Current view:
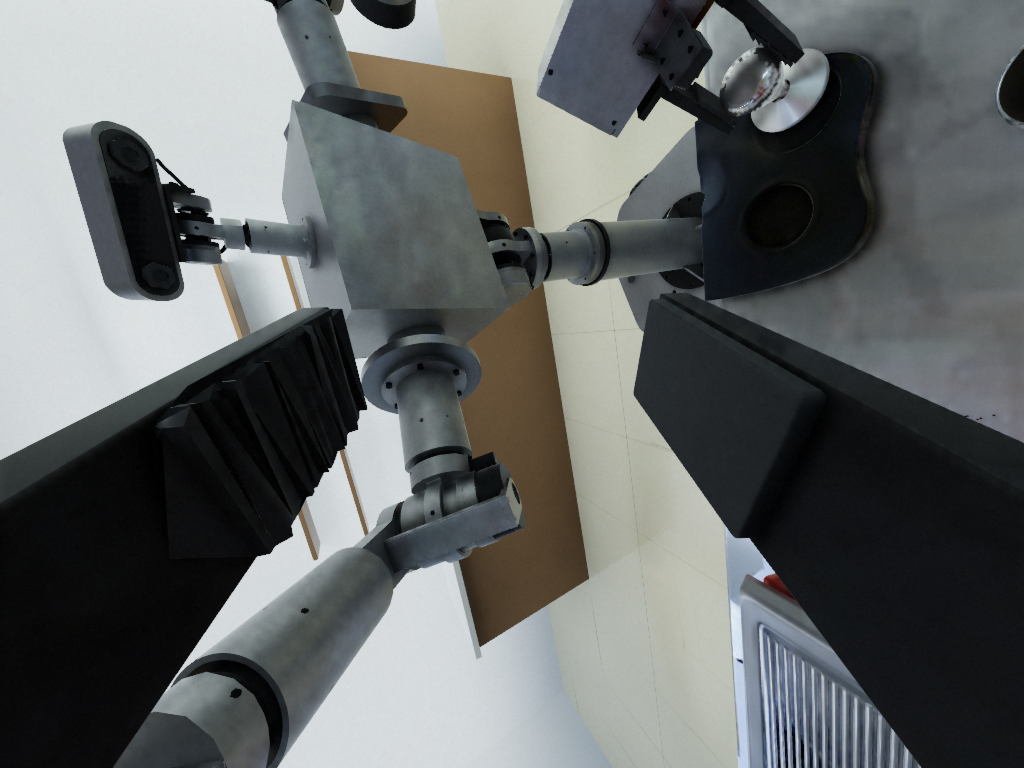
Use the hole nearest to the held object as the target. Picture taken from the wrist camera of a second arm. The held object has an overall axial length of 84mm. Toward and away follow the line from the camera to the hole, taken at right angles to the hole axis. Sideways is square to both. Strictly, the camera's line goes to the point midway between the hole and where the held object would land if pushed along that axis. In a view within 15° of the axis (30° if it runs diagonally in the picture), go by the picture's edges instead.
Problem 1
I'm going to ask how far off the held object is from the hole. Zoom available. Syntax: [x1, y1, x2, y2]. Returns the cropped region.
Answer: [680, 0, 910, 230]
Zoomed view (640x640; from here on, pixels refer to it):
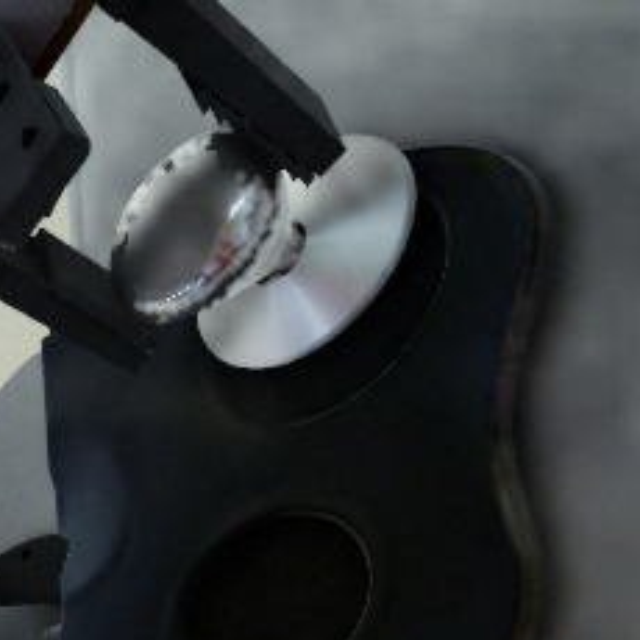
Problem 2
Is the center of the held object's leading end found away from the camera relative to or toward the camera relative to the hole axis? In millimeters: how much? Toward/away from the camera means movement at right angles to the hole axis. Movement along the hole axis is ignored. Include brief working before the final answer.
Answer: Leading end at [301, 259], hole at [316, 311]
Gap along the axis ≈ 4.7 mm
Pushed straight in, it lands at [308, 261]
Its miss has a component of 32.8 px away from the camera
Scale that way ≈ 2.83 px/mm
Offset = 32.8 / 2.83 = 11.6 mm
Answer: 11.6 mm away
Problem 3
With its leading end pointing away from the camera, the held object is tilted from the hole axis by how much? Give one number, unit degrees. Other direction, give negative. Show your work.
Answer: Leading end at [301, 259]
50 mm back along its center line: [229, 240]
If it were straight, that would be at [217, 240]
The difference has a component of 10.6 px toward the camera
At about 2.88 px/mm, that's 10.6 / 2.88 = 3.7 mm
Its back end leans asin(3.7 / 50) = 4° that way, so its leading end points away from the camera
Answer: 4
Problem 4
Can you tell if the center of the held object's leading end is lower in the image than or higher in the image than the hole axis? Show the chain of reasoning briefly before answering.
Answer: Leading end at [301, 259], hole at [316, 311]
Gap along the axis ≈ 4.7 mm
Pushed straight in, it lands at [308, 261]
Its miss has a component of 49.5 px up in the image
Scale that way ≈ 4.43 px/mm
Offset = 49.5 / 4.43 = 11.2 mm
Answer: Higher
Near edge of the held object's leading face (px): [389, 277]
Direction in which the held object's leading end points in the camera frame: [0.84, -0.29, 0.46]
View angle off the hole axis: 28°
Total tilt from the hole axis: 4°
